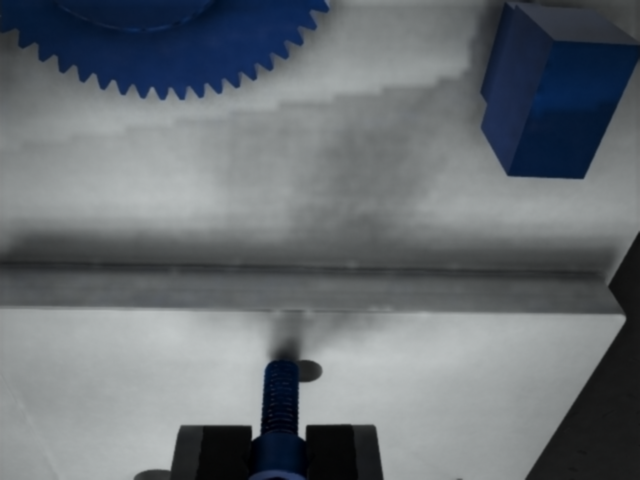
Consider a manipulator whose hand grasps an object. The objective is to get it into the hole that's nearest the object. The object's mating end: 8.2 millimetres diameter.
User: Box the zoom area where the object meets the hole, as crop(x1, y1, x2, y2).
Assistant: crop(200, 280, 400, 480)
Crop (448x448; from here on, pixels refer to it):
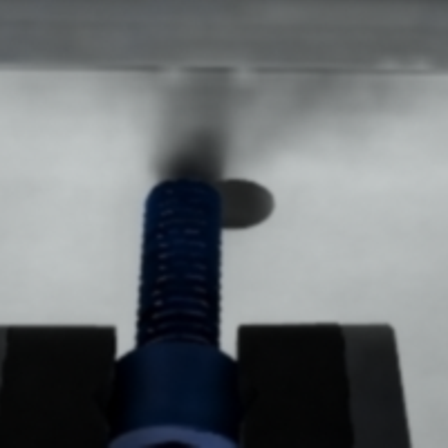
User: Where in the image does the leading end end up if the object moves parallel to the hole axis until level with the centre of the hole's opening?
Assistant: (184,180)
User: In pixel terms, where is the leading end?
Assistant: (183,199)
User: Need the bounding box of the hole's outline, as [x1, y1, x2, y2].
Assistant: [194, 180, 273, 229]
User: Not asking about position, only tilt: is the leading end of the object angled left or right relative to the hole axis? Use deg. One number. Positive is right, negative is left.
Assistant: 0
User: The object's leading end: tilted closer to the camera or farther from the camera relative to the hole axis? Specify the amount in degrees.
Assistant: farther, 1°
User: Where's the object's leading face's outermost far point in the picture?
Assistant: (183,222)
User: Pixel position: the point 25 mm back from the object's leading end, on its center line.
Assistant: (174,424)
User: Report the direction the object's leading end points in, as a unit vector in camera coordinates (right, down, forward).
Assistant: [-0.02, -0.63, 0.77]
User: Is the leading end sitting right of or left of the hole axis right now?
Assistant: left
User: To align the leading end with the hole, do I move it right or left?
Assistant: right
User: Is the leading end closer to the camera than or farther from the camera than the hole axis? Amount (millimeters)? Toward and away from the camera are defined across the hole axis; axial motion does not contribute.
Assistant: closer, 4.5 mm
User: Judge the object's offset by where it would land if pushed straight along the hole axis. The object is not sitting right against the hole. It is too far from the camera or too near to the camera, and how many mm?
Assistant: Too near to the camera, by 4.5 mm.
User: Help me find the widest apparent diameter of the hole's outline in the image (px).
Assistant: 79 px
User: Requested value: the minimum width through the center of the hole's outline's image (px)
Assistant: 49 px
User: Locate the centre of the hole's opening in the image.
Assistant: (233,205)
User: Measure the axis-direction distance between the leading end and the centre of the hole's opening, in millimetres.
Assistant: 2.4 mm
